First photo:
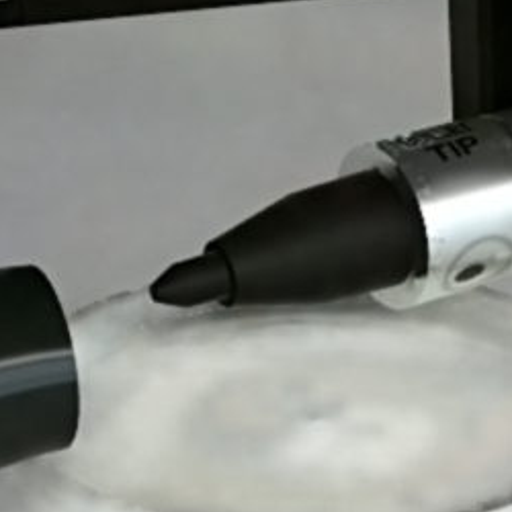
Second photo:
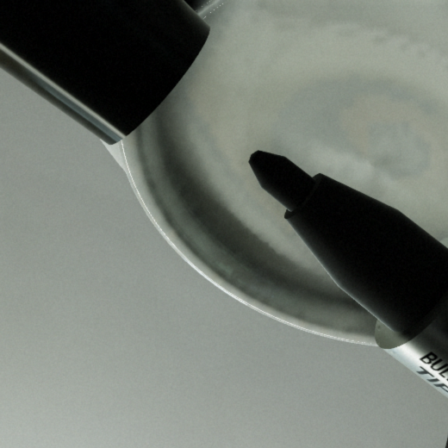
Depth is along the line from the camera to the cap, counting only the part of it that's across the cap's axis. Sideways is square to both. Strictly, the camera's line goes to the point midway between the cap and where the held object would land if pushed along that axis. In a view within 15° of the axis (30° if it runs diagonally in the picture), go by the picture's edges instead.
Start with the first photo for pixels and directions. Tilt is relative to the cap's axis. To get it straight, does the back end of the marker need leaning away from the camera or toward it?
Toward the camera
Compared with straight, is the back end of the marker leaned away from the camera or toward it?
Away from the camera
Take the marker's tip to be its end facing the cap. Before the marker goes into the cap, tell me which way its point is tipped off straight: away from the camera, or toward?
Toward
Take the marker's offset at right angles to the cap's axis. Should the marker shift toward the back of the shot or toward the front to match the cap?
Toward the front
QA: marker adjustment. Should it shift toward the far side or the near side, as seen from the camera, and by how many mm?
Near side, 1.6 mm
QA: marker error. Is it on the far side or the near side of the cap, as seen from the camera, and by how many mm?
Far side, 1.6 mm
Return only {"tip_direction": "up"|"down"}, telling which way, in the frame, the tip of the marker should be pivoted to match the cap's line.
{"tip_direction": "up"}
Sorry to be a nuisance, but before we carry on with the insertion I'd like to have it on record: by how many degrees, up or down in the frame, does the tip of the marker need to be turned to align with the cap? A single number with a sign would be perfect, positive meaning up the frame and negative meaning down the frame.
+6°
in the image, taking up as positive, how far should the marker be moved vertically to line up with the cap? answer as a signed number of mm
-3.7 mm
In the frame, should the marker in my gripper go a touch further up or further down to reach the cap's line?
down
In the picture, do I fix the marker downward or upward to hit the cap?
Fix it downward in the picture.
